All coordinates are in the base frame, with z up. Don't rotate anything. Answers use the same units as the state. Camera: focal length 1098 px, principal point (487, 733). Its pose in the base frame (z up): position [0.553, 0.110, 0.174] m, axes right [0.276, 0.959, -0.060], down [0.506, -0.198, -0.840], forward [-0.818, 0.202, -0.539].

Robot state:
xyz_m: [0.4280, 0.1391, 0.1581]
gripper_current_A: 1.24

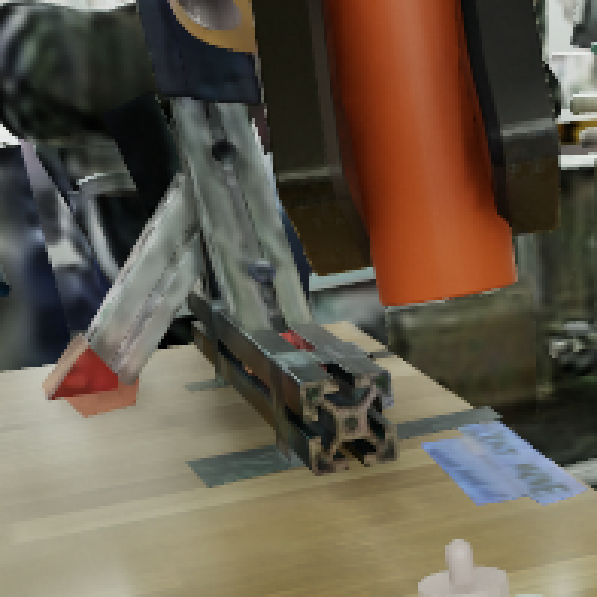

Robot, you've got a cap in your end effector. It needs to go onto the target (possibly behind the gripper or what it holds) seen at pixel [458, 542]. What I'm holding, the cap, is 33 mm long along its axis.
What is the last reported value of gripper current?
1.24 A

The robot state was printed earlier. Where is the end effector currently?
[0.4280, 0.1391, 0.1581]

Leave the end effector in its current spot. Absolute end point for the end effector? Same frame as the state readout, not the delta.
[0.4280, 0.1391, 0.1581]

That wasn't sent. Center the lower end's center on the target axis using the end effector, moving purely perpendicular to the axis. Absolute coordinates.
[0.4257, 0.1384, 0.1581]
